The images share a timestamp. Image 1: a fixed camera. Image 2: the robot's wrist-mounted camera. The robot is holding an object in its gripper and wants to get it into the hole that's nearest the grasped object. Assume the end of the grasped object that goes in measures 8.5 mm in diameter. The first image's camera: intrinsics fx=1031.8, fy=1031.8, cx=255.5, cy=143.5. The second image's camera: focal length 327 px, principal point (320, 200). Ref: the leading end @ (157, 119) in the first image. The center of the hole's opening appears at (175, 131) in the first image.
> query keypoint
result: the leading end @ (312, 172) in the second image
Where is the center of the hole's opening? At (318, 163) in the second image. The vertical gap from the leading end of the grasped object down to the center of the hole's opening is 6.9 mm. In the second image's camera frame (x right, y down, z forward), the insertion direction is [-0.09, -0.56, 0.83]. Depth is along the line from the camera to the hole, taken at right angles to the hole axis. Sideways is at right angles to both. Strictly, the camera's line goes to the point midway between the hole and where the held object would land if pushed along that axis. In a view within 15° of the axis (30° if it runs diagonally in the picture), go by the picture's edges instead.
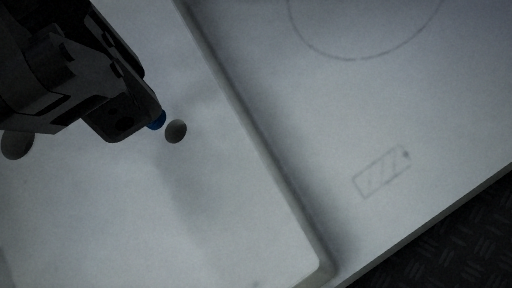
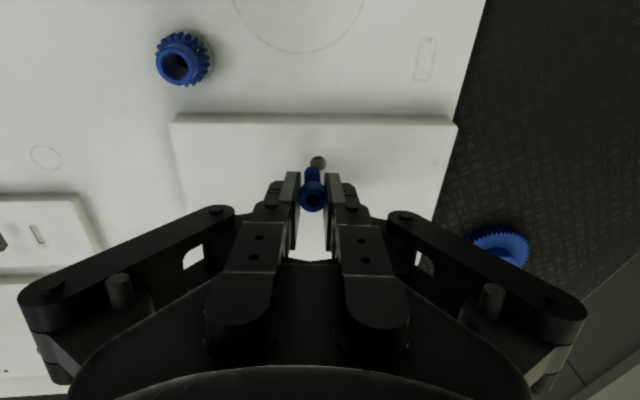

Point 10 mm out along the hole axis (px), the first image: (160, 121)
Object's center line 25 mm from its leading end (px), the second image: (312, 196)
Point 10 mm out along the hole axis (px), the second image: (319, 172)
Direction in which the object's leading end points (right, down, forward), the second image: [-0.03, -0.52, 0.85]
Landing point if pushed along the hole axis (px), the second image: (311, 166)
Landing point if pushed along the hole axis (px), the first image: (167, 126)
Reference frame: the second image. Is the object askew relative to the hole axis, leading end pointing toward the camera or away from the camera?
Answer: Away
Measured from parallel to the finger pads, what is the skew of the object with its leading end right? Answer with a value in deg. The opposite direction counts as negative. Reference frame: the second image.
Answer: -2
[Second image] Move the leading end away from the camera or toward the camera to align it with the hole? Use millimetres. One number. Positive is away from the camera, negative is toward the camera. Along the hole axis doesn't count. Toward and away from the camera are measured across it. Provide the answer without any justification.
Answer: -1.0
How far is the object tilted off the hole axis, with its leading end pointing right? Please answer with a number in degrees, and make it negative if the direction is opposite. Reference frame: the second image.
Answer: 3
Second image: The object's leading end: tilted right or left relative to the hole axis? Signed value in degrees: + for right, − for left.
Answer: 3
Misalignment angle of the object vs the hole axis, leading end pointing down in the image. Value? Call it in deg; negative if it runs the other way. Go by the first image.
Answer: 4
